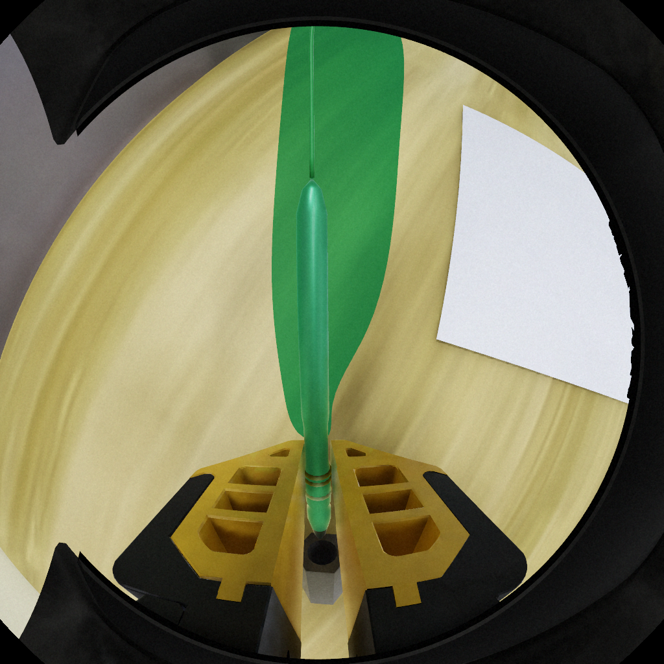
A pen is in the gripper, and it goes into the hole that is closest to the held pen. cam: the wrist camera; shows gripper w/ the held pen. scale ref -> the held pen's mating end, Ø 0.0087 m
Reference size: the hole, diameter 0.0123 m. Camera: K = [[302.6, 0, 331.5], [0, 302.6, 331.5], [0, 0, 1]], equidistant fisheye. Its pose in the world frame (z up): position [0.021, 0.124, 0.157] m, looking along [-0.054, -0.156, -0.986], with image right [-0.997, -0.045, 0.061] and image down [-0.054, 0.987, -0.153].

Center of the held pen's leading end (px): (320, 537)
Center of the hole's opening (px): (322, 552)
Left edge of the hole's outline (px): (307, 552)
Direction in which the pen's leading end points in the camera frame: [0.00, 0.96, 0.29]
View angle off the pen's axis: 34°
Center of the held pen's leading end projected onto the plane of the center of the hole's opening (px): (320, 544)
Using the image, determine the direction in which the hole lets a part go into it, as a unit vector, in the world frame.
[-0.06, 0.85, -0.52]
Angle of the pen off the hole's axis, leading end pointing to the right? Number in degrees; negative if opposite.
0
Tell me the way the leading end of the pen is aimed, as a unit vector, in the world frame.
[-0.07, 0.90, -0.43]
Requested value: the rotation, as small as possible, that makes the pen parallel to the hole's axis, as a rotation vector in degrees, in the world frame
[-6, -1, 0]
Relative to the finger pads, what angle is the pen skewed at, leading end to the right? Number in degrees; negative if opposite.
0
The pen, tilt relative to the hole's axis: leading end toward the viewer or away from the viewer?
Toward
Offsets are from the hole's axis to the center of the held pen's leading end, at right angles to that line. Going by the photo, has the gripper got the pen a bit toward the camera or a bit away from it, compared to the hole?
A bit away from the camera, 4.1 mm.
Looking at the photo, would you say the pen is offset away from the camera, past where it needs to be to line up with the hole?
Yes
